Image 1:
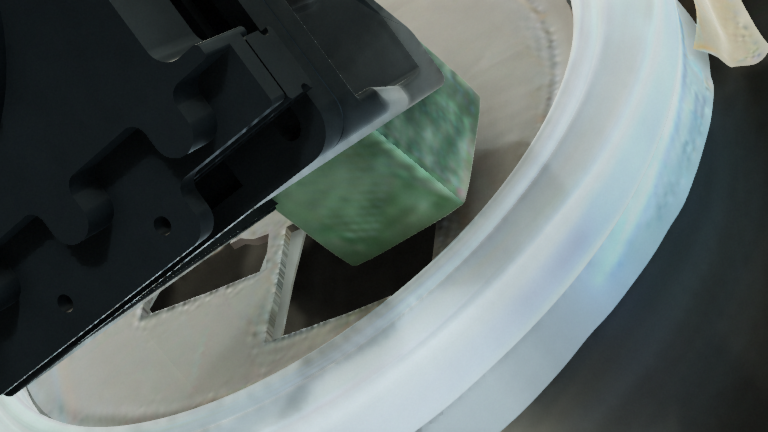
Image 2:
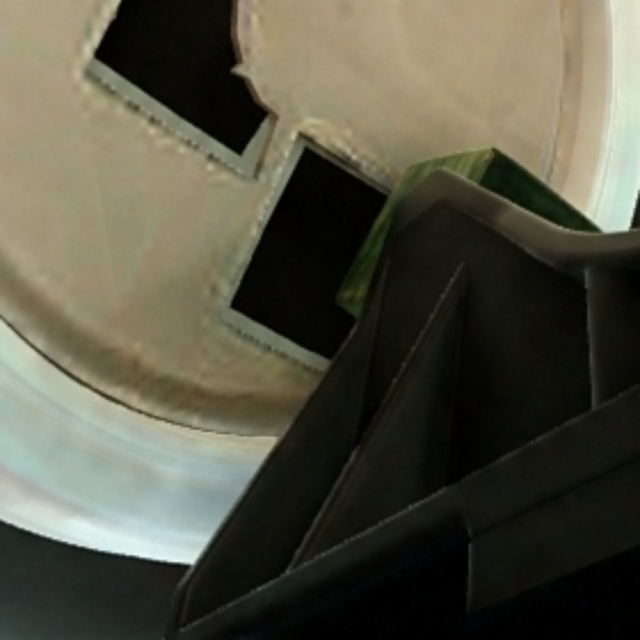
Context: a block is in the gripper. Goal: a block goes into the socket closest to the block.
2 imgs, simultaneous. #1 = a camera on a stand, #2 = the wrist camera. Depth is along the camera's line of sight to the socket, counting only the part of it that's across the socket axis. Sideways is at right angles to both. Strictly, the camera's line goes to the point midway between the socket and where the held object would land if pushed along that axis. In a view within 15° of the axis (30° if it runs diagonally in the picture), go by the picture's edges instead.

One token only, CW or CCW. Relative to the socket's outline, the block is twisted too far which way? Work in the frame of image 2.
CW
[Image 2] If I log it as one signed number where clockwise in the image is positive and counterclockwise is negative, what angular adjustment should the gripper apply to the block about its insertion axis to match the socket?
-7°
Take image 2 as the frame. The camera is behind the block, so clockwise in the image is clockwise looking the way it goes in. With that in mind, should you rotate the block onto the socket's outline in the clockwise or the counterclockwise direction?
Rotate it in the counterclockwise direction.
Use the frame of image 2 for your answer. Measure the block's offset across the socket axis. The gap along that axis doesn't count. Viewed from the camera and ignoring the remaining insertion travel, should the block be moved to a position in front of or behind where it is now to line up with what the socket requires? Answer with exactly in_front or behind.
in_front
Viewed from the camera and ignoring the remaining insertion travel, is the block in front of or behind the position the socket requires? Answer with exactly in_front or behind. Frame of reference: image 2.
behind
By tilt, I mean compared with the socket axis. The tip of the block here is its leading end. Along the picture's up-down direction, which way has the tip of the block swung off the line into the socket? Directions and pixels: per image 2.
Downward
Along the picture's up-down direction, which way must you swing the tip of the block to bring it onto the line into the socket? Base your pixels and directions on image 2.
Upward
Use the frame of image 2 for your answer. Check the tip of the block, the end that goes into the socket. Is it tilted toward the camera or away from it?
Away from it
